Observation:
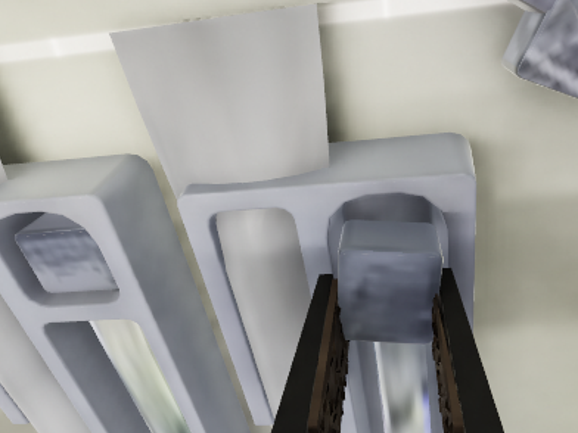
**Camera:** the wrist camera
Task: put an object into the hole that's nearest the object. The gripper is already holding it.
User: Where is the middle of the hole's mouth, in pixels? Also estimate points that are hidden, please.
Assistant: (388, 254)
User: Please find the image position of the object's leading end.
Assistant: (387, 263)
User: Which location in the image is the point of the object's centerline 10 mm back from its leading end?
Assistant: (387, 284)
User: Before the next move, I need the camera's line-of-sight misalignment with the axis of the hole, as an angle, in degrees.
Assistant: 36°
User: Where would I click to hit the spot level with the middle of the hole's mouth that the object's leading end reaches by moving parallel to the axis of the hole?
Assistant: (387, 255)
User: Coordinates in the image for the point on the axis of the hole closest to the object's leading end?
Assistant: (388, 263)
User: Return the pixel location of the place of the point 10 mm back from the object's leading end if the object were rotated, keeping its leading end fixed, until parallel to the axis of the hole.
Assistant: (387, 285)
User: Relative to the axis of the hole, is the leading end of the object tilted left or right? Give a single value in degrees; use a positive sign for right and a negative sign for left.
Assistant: 0
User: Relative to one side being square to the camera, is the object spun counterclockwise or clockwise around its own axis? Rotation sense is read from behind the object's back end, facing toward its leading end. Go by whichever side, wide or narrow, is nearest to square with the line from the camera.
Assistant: Clockwise
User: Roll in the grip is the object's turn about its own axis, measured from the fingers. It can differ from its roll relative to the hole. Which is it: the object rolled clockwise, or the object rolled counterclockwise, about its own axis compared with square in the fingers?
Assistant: Clockwise
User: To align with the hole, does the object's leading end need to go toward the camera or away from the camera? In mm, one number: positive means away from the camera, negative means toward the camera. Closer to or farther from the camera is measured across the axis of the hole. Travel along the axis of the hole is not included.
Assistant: -0.2
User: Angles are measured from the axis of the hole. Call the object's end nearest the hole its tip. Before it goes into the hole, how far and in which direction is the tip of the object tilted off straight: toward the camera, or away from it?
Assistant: 3° away from the camera
